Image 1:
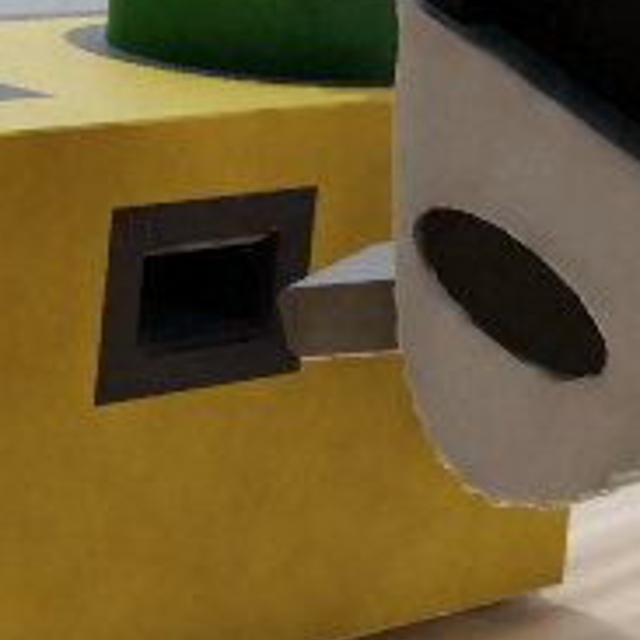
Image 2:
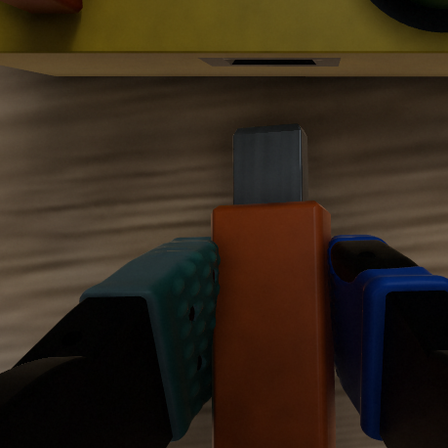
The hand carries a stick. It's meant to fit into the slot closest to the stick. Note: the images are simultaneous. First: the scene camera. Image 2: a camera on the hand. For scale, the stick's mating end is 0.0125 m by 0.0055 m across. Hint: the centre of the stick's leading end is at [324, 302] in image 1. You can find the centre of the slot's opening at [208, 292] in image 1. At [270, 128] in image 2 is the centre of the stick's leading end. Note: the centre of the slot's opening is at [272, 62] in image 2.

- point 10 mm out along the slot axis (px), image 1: [308, 319]
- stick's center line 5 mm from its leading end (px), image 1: [377, 297]
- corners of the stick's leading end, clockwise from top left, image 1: [266, 290], [363, 243], [380, 313], [283, 362]
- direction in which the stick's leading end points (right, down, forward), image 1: [-0.80, 0.13, 0.58]
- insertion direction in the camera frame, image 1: [-0.79, -0.13, 0.60]
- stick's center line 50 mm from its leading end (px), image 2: [274, 414]
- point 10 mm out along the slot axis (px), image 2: [272, 119]
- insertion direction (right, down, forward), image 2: [0.00, -0.99, -0.17]
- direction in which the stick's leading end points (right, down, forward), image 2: [-0.02, -1.00, 0.10]
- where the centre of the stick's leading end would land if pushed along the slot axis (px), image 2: [269, 61]
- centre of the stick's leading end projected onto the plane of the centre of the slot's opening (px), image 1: [207, 272]

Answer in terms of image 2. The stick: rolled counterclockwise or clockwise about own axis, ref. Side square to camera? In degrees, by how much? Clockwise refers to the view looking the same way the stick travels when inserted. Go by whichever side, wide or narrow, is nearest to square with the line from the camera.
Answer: counterclockwise, 15 degrees

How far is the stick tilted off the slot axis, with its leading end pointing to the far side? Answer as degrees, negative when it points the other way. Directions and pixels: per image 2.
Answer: 15

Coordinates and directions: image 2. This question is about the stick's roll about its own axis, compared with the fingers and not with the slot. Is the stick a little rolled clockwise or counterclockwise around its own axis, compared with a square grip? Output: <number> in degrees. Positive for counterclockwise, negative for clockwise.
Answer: 11

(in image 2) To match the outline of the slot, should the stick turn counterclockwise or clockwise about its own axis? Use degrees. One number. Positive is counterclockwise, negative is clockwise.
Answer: -11

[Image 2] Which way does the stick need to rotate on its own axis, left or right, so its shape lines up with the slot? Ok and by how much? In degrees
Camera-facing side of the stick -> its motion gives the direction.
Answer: right, 11 degrees

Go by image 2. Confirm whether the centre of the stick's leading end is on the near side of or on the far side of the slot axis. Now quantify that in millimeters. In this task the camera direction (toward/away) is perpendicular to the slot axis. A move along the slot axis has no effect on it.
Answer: near side, 1.6 mm

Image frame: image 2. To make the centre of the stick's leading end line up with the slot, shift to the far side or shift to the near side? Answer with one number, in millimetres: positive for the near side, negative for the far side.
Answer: -1.6

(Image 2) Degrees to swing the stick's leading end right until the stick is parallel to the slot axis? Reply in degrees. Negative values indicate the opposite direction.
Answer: 0

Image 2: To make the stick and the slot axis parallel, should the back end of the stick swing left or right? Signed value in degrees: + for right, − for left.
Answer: 0

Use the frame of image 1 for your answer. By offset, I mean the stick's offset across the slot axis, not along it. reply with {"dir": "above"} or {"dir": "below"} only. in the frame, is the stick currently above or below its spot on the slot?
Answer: {"dir": "above"}

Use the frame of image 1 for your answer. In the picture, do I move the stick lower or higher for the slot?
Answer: Move it lower in the picture.
